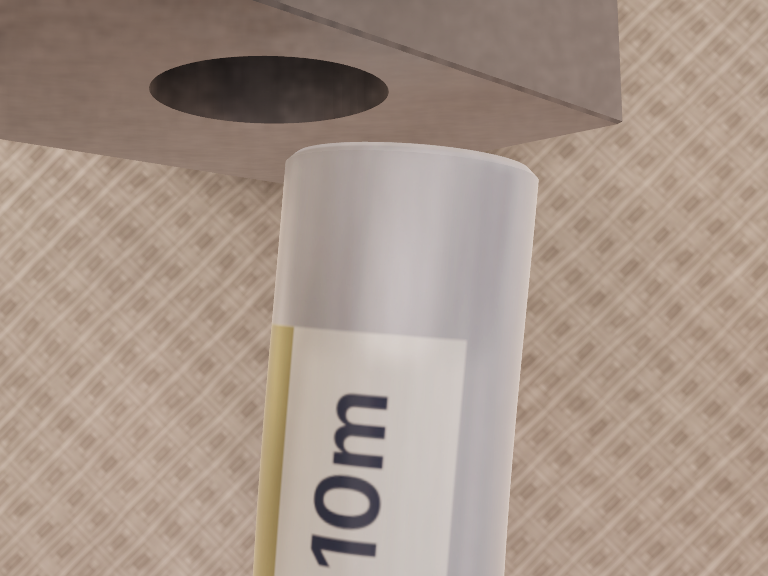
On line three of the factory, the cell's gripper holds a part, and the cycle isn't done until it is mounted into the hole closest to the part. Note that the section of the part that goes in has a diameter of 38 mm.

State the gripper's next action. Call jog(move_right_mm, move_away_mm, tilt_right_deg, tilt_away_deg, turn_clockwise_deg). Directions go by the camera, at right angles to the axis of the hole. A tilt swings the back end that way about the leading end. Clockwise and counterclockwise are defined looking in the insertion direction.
jog(-22.0, 14.3, 6, -3, 0)
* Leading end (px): (412, 164)
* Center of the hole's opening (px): (270, 94)
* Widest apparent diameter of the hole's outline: 239 px
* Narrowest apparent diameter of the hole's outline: 68 px
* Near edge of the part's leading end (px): (422, 140)
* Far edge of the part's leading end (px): (404, 182)
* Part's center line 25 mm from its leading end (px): (399, 330)
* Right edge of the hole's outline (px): (389, 92)
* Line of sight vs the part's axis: 81°
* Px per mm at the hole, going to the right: 6.1
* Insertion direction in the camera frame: [-0.02, -1.00, 0.07]
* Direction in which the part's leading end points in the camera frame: [0.08, -1.00, 0.03]
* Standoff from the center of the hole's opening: 15.1 mm
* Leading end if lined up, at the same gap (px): (272, 184)
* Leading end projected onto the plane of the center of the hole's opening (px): (409, 65)
